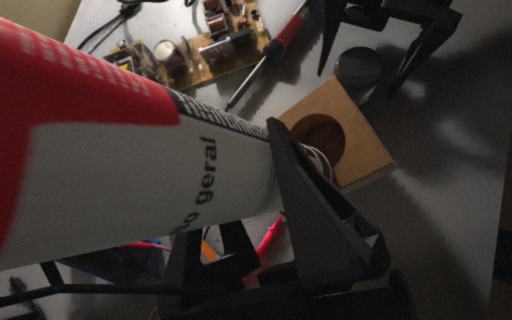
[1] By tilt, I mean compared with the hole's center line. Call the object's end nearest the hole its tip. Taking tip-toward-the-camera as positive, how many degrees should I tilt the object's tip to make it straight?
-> 4 degrees
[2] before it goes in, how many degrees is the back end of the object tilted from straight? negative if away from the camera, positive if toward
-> +4°
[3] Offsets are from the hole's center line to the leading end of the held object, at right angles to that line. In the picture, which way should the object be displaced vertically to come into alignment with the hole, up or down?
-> Up
